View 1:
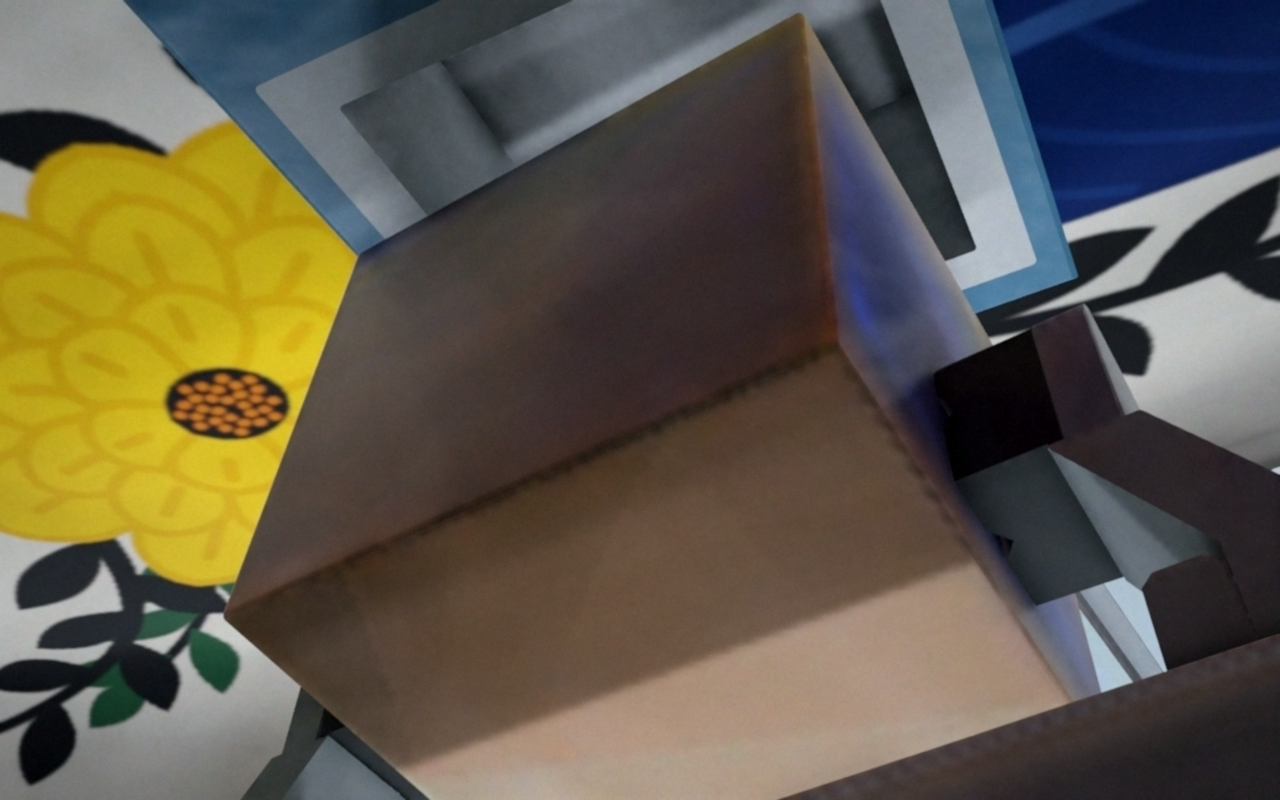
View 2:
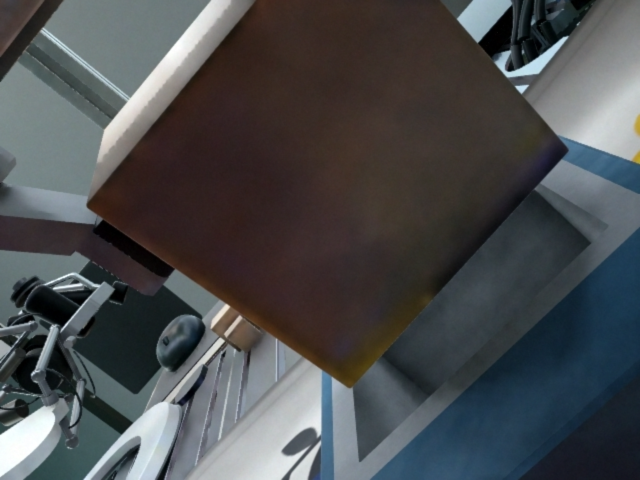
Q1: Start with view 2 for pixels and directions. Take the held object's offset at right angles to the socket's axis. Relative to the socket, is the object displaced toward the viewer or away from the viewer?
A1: Away from the viewer
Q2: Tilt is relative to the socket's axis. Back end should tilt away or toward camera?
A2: away
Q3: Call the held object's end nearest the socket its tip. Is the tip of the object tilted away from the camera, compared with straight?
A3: Yes
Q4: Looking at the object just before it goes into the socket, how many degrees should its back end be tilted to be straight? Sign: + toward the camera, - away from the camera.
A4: -14°
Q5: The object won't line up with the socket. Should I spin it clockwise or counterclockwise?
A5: Spin it 7° clockwise.
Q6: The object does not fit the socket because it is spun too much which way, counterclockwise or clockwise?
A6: counterclockwise
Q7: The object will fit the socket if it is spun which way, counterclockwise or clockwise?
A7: clockwise
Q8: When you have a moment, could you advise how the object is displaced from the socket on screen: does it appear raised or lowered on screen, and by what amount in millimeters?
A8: Raised, 4.3 mm
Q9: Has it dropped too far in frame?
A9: No
